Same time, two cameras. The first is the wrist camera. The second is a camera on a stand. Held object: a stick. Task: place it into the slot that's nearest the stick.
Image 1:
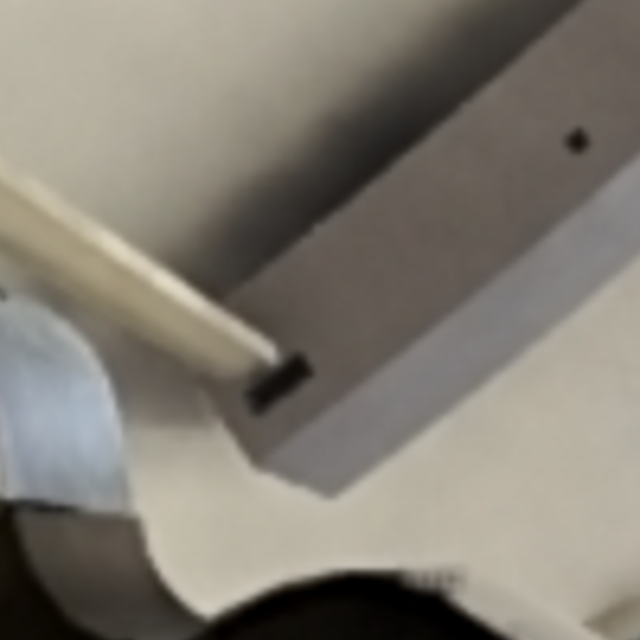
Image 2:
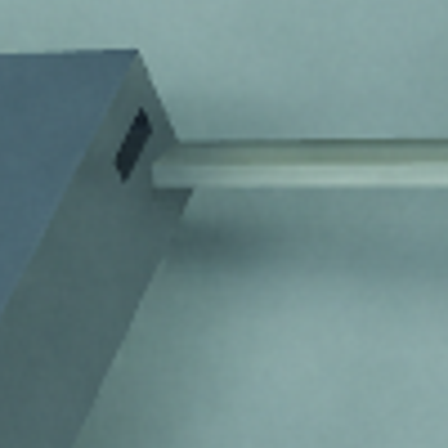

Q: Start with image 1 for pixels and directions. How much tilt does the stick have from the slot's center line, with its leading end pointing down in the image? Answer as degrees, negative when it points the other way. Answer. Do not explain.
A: 0

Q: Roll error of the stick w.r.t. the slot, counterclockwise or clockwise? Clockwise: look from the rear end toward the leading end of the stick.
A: clockwise

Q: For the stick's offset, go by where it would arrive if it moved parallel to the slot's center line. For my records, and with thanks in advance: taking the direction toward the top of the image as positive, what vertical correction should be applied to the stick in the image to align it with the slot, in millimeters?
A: -2.9 mm

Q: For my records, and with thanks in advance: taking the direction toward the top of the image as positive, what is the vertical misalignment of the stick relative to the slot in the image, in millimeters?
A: +2.9 mm

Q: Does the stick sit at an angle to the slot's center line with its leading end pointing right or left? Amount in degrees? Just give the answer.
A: left, 1 degree
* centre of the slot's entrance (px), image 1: (278, 384)
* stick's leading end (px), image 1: (247, 363)
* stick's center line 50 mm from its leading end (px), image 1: (112, 271)
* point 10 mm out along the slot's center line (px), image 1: (256, 371)
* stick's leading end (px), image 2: (166, 163)
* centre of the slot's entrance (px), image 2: (133, 144)
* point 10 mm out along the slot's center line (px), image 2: (228, 143)
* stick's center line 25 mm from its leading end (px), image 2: (412, 163)
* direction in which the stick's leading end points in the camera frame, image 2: [-0.85, -0.01, 0.53]
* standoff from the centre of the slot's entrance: 1.8 mm
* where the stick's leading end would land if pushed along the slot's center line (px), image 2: (150, 163)
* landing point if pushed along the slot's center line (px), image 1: (251, 365)
